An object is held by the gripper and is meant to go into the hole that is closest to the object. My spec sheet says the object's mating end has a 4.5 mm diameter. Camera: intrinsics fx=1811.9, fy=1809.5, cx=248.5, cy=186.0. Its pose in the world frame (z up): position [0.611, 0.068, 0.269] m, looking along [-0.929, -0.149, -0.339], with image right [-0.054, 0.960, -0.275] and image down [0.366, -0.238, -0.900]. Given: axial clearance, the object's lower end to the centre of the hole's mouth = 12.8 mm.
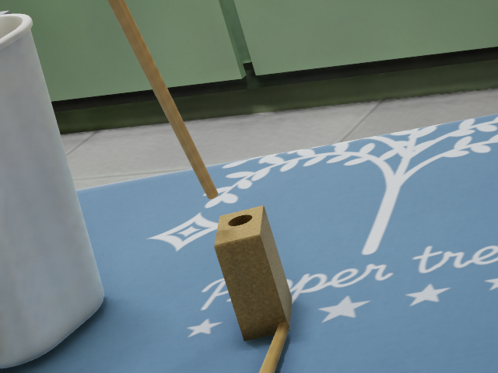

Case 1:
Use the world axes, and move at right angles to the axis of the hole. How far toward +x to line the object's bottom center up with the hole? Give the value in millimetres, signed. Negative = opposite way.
-4.1
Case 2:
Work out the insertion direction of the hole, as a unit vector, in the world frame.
[0.00, 0.00, -1.00]
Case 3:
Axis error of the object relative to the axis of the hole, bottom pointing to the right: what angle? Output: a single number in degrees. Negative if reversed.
8
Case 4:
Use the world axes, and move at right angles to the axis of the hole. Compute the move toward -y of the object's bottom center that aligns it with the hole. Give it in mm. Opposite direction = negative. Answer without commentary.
-6.0
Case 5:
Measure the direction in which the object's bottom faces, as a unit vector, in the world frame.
[-0.06, 0.14, -0.99]
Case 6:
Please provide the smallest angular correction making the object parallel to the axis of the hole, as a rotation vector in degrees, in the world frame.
[-8, -4, 0]
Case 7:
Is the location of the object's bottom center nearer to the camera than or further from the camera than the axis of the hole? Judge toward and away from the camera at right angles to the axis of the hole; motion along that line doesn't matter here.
Nearer
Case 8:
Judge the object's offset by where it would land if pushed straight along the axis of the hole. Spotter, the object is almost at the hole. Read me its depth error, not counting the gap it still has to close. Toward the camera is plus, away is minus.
+3.0 mm
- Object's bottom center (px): [213, 196]
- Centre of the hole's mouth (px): [240, 220]
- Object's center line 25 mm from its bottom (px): [184, 138]
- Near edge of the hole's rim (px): [241, 224]
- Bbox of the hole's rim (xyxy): [228, 214, 252, 226]
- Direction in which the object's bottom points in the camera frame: [0.41, 0.83, 0.37]
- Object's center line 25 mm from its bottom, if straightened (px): [193, 133]
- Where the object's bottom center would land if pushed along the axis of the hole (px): [223, 228]
